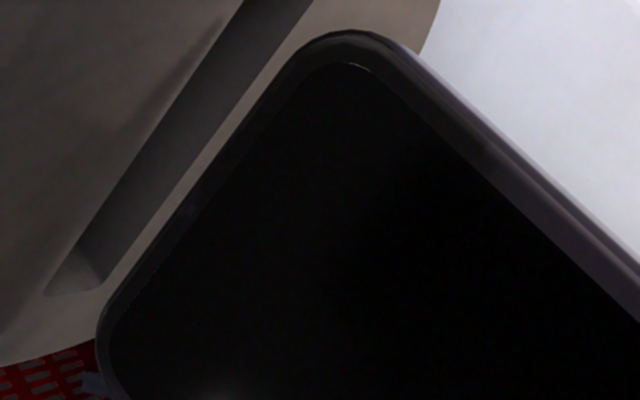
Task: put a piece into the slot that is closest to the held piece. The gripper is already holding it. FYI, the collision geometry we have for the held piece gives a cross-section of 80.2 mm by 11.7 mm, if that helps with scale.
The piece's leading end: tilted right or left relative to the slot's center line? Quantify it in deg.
left, 4 degrees

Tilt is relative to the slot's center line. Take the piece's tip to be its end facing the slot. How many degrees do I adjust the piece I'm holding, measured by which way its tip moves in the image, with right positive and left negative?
4°

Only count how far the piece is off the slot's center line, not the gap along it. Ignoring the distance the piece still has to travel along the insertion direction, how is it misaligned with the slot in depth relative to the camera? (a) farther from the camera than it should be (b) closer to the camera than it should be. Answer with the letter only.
b

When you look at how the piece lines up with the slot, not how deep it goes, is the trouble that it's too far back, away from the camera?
No

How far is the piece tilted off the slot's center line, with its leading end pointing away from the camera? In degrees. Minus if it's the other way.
-5

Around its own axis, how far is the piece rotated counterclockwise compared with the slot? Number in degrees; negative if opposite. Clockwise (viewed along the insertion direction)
-1
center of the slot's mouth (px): x=176, y=144
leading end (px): x=203, y=190
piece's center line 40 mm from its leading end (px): x=362, y=370
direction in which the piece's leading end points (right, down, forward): [-0.67, -0.70, 0.26]
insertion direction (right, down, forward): [-0.60, -0.72, 0.35]
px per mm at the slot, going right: 5.6
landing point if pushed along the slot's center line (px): x=169, y=145
